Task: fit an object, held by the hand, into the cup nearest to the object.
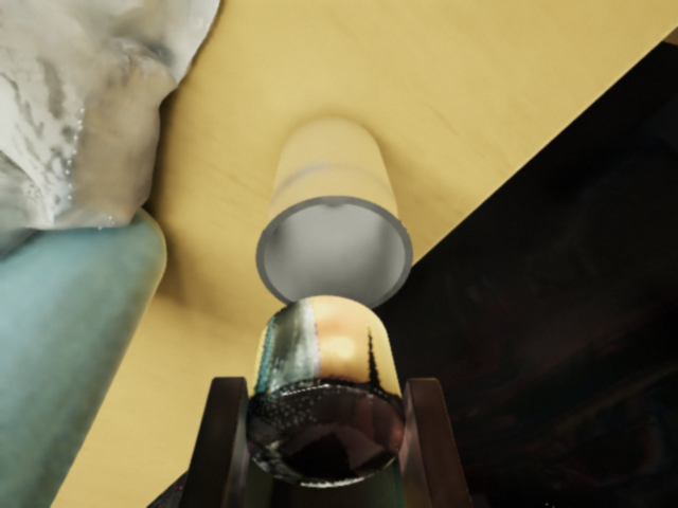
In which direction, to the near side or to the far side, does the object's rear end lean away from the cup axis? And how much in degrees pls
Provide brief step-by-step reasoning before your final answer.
Leading end at (324, 346)
30 mm back along its center line: (325, 438)
If it were straight, that would be at (325, 451)
The difference has a component of 11.1 px to the near side
At about 2.09 px/mm, that's 11.1 / 2.09 = 5.3 mm
Its rear end leans asin(5.3 / 30) = 10° that way, so its leading end points to the far side
=> 10° to the near side
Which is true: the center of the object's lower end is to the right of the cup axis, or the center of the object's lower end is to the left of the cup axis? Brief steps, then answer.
Leading end at (324, 346), cup at (334, 262)
Gap along the axis ≈ 38.7 mm
Pushed straight in, it lands at (323, 261)
Its miss has a component of 11.2 px left
Scale that way ≈ 2.71 px/mm
Offset = 11.2 / 2.71 = 4.1 mm
=> Left
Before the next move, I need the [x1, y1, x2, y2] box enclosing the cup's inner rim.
[264, 203, 404, 310]
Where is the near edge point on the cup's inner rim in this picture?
(334, 202)
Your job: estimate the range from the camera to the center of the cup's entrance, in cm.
14.5 cm
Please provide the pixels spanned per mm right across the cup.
2.7
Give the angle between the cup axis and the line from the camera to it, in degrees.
40
